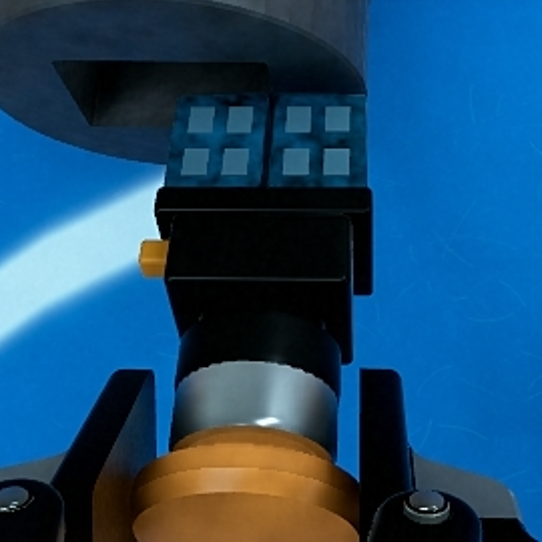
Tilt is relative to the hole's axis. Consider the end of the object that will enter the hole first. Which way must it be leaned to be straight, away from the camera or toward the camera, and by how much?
Toward the camera, 17°

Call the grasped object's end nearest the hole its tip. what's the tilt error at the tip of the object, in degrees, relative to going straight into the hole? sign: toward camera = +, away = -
-17°

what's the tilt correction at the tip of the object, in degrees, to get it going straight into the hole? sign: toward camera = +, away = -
+17°

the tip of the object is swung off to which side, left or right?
right

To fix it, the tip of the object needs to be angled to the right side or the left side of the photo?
It needs to be angled to the left side.

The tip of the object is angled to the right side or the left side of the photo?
It is angled to the right side.

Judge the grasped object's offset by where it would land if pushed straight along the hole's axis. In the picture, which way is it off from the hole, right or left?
right

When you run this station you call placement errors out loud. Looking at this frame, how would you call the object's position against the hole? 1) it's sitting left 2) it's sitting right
2

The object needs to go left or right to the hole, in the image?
Left
